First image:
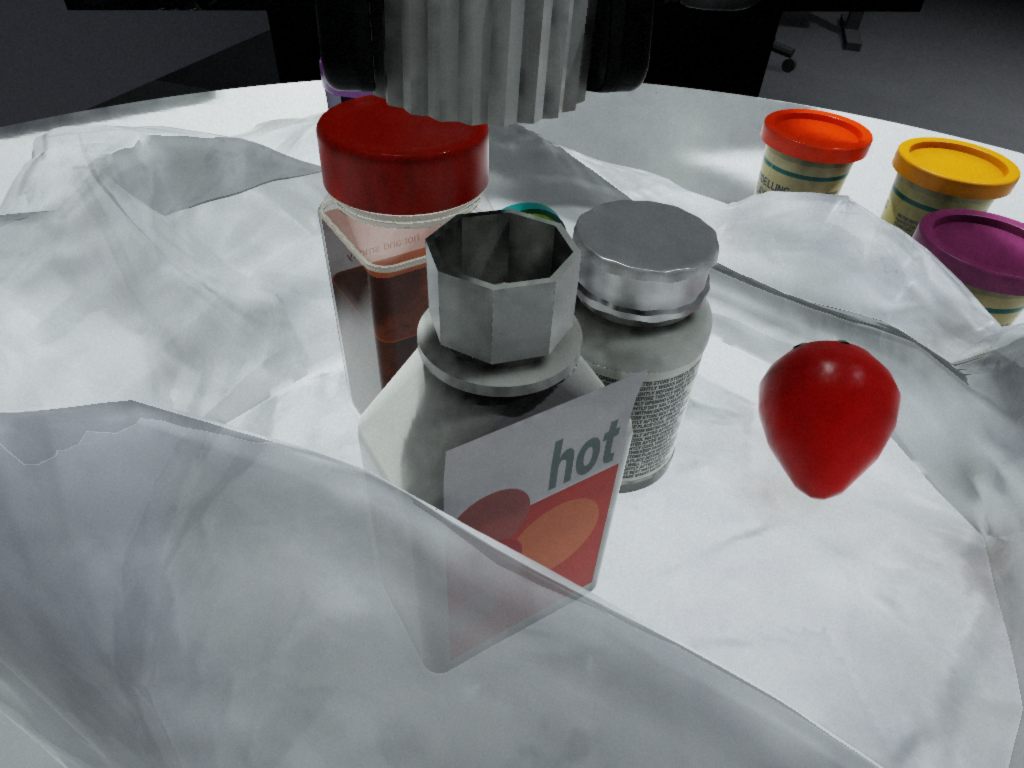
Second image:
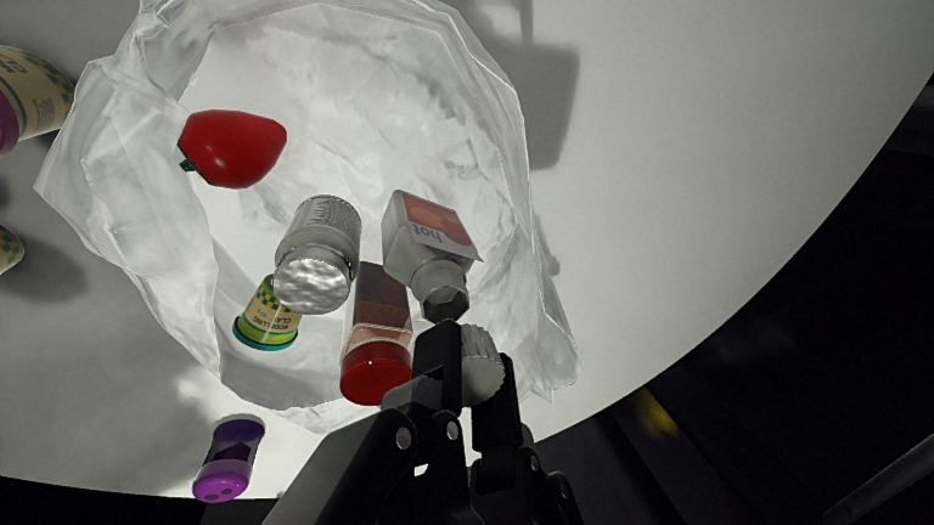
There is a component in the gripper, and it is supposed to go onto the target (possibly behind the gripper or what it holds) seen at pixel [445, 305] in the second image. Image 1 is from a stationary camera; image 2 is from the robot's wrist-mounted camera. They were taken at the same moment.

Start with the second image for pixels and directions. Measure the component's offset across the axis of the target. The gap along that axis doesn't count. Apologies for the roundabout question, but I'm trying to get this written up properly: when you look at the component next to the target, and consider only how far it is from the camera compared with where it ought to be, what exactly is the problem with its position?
It's too far from the camera

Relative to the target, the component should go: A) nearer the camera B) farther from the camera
A
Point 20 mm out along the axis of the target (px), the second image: (453, 332)
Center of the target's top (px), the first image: (503, 246)

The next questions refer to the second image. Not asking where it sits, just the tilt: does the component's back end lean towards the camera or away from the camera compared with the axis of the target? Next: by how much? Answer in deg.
1.7° towards

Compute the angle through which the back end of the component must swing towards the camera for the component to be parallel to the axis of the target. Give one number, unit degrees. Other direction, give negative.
-1.7
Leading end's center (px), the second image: (458, 350)
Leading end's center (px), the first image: (477, 82)
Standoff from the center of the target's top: 26.6 mm
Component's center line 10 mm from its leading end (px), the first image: (479, 8)
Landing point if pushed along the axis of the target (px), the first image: (476, 239)
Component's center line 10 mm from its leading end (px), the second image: (463, 367)
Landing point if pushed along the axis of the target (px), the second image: (447, 312)

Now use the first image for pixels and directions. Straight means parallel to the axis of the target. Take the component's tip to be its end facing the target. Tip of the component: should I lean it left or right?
Right.
